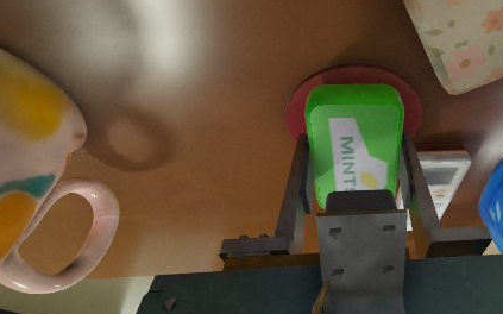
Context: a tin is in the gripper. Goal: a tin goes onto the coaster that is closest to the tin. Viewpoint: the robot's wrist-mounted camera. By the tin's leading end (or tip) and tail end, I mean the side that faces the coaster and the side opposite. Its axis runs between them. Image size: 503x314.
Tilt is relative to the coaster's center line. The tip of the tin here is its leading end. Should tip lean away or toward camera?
toward
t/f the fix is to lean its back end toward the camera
false
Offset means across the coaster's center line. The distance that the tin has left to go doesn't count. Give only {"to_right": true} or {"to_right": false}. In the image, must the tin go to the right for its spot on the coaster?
{"to_right": true}
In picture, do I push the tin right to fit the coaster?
Yes
